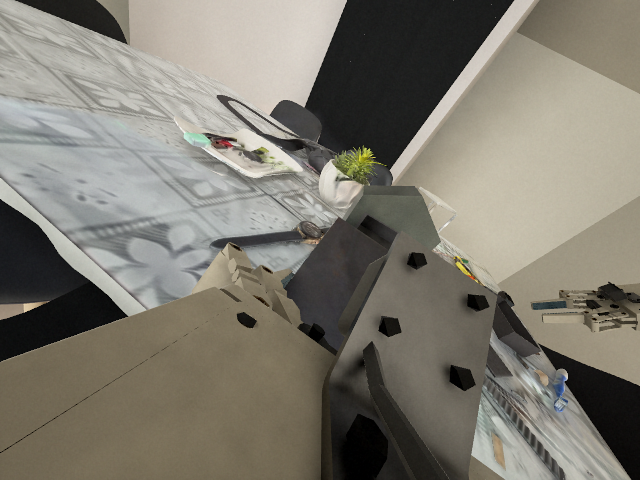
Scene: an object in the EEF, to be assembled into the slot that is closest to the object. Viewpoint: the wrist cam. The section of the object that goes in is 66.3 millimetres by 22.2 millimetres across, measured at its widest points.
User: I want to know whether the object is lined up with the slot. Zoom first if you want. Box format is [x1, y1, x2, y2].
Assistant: [230, 160, 400, 330]
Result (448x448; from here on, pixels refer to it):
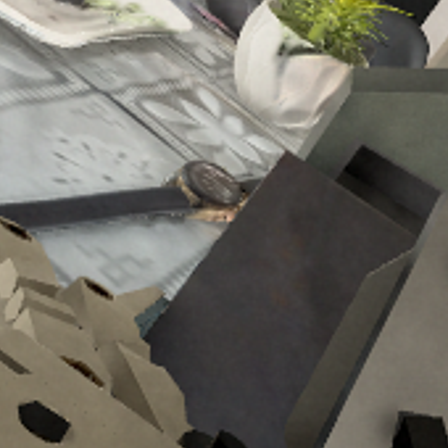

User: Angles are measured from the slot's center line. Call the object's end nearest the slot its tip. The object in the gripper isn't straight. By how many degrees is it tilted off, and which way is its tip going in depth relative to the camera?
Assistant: 6°, tip toward the camera

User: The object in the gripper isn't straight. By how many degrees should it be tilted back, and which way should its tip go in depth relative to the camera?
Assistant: 6°, tip away from the camera

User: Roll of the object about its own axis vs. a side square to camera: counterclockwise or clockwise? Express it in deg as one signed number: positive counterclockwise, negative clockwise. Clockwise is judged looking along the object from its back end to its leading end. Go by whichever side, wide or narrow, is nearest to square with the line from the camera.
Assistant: -9

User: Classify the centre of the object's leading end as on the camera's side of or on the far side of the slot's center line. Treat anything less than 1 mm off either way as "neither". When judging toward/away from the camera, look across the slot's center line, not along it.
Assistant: Camera's side

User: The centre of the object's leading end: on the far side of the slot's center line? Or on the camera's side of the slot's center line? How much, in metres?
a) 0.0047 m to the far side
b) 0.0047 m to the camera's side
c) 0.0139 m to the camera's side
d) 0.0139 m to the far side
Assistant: c

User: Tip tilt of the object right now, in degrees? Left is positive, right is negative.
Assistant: -15°

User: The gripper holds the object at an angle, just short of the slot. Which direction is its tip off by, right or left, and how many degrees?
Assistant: Right, 15 degrees

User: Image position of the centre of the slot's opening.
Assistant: x=410, y=206

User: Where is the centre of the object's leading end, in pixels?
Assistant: x=341, y=210

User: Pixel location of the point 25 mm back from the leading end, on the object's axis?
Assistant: x=321, y=247

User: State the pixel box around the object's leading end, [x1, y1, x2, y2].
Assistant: [264, 147, 424, 270]

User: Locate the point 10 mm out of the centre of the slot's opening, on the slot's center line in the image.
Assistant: x=412, y=217

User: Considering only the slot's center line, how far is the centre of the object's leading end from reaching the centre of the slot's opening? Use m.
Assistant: 0.0274 m

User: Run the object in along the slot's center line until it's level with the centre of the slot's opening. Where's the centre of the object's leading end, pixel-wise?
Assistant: x=343, y=181

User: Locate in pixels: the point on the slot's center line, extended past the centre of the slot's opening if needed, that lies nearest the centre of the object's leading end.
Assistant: x=415, y=238
